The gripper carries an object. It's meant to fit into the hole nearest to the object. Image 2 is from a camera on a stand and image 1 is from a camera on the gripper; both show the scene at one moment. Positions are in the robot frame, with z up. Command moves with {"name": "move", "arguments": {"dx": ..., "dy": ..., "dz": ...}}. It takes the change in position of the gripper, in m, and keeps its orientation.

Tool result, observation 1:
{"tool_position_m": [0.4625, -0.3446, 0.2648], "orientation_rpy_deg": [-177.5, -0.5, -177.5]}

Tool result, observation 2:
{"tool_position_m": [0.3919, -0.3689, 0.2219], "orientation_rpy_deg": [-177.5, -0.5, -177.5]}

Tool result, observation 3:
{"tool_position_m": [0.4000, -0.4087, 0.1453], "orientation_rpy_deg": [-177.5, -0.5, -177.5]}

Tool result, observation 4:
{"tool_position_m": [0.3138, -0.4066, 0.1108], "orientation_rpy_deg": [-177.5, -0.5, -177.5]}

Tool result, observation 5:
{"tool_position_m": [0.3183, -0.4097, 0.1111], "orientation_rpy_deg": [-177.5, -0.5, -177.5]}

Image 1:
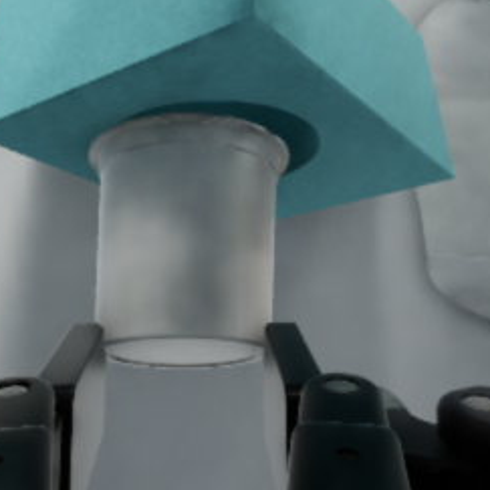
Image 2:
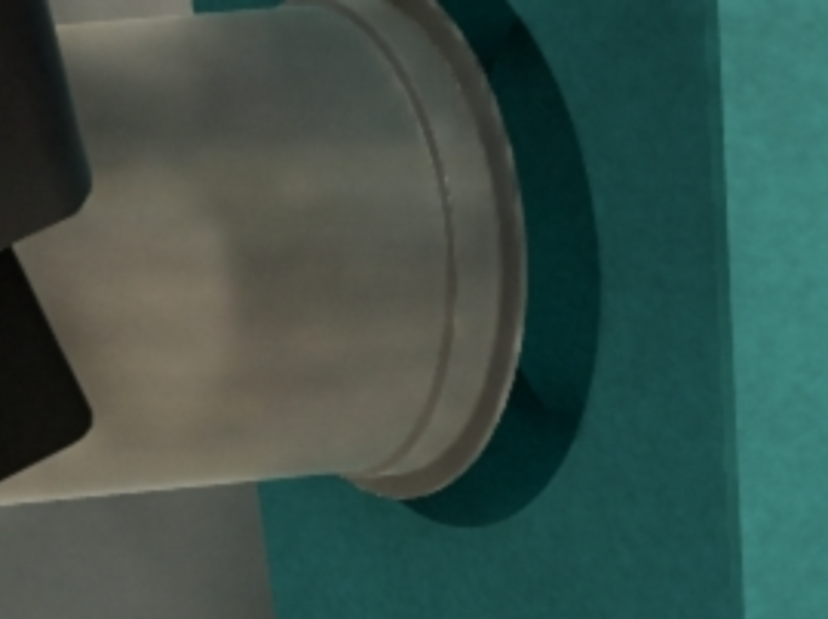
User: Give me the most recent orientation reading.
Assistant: [-177.5, -0.5, -177.5]

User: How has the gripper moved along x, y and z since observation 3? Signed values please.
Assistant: [-0.0817, -0.0010, -0.0342]
